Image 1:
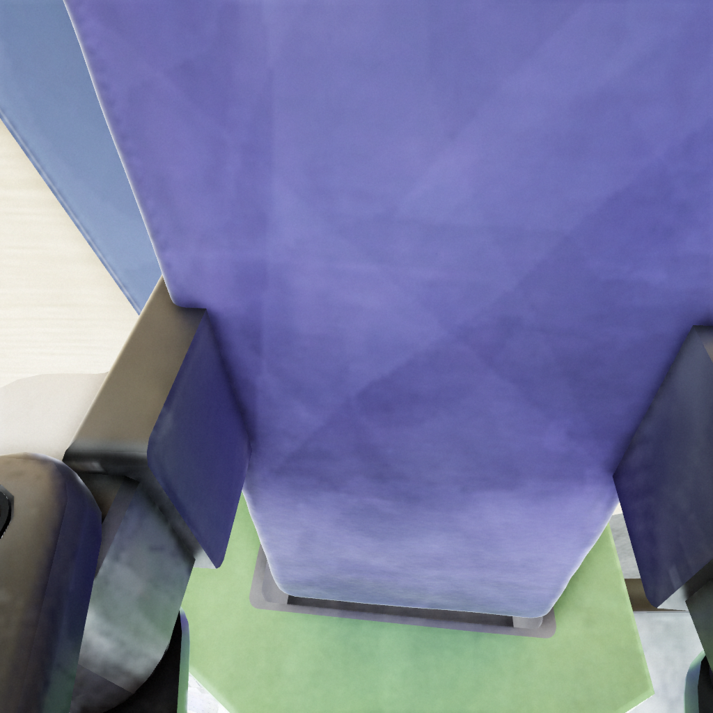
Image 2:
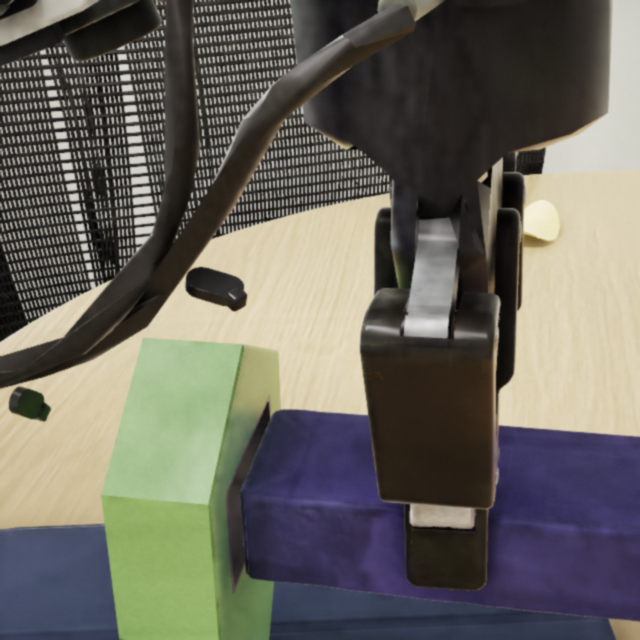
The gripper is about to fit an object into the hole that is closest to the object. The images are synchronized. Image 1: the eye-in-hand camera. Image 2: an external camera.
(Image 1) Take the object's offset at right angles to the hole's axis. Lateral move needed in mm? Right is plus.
-2.1 mm
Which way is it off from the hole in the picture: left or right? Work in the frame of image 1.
Right
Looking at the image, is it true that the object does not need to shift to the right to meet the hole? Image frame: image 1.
Yes
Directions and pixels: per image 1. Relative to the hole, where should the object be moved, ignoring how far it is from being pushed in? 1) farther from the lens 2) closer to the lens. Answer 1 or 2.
1
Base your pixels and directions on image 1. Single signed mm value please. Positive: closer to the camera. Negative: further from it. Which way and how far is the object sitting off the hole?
1.7
